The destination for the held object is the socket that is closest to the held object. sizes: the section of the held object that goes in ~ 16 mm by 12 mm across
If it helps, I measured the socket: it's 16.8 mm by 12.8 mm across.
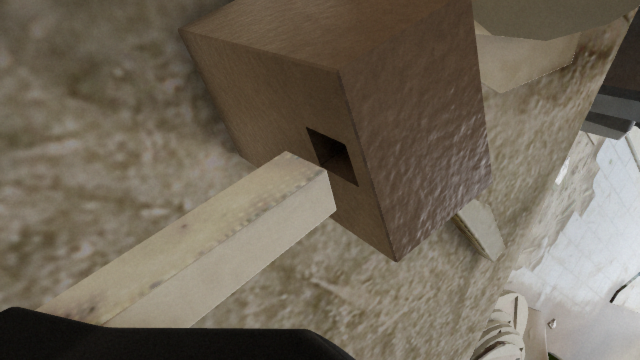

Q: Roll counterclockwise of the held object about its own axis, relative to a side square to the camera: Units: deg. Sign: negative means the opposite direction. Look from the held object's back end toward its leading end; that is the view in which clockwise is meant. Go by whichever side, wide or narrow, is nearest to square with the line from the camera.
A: -36
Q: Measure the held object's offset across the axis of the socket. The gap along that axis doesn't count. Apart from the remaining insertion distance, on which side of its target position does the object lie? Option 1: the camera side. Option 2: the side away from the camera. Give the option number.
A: 1
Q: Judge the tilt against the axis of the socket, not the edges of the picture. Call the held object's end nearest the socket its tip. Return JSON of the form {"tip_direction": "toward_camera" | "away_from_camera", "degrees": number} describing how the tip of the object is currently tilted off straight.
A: {"tip_direction": "away_from_camera", "degrees": 4}
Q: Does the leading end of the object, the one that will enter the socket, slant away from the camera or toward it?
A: away
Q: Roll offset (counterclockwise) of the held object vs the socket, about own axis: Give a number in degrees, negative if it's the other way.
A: 0
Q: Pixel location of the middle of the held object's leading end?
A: (312, 178)
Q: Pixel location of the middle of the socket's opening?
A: (331, 156)
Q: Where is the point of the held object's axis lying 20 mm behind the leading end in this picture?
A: (241, 227)
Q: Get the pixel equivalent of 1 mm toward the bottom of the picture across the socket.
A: 4.1
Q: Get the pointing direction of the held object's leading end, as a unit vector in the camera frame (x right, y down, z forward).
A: [0.75, -0.53, 0.40]
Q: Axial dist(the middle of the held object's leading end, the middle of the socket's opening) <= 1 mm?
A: No
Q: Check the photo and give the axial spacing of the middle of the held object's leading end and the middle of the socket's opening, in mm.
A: 9
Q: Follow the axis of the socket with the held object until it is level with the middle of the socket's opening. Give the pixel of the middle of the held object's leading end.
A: (340, 158)
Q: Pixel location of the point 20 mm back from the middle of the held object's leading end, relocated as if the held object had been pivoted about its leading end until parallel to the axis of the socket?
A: (240, 227)
